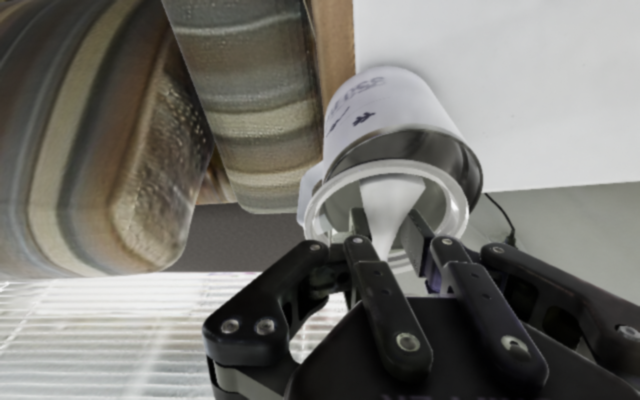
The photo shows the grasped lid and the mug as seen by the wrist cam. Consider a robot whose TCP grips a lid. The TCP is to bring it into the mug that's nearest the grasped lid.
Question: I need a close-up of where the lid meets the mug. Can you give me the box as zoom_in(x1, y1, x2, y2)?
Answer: zoom_in(220, 0, 560, 340)
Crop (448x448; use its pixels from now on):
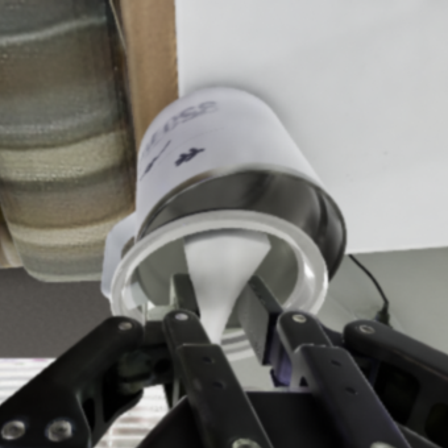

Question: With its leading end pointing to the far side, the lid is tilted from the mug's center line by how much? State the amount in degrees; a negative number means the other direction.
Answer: -1.5

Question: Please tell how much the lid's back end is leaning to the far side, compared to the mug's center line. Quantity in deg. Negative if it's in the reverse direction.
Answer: +1.5

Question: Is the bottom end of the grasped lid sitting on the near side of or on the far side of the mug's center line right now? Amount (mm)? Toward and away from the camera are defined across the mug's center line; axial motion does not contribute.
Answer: 8 mm to the far side

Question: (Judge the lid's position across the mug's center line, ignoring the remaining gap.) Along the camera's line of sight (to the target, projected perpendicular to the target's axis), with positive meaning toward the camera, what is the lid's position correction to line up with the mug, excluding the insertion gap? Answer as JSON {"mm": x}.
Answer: {"mm": 8}

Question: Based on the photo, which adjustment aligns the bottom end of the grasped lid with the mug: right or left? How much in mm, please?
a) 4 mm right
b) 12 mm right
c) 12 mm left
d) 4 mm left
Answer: b

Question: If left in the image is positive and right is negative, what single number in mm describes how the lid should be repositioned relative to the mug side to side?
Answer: -12 mm

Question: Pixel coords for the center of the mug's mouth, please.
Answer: (236, 263)

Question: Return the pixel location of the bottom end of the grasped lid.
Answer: (212, 285)

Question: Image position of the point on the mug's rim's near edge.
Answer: (221, 177)

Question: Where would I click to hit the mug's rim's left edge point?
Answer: (141, 283)

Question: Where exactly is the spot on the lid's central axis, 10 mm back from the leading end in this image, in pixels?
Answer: (215, 302)

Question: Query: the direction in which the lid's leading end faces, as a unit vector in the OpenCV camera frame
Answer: [0.02, -0.68, 0.73]

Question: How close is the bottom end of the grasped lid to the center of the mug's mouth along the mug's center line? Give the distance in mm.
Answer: 2 mm

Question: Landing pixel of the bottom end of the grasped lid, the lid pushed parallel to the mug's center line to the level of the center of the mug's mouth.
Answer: (211, 282)

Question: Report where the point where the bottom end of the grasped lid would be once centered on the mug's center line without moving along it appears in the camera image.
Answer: (237, 266)

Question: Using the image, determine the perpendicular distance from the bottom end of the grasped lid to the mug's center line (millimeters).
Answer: 15
